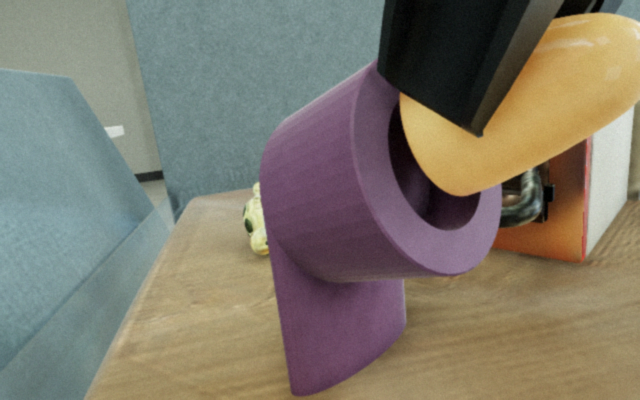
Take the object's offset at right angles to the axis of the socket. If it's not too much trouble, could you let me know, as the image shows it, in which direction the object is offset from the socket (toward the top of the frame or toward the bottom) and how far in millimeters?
Toward the top of the frame, 7.2 mm
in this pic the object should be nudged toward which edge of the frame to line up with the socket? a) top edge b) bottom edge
b
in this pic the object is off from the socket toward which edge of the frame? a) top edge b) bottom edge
a
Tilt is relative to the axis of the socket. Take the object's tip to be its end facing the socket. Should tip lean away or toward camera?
away
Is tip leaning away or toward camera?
toward
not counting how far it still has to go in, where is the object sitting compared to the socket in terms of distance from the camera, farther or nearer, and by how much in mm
farther, 3.0 mm
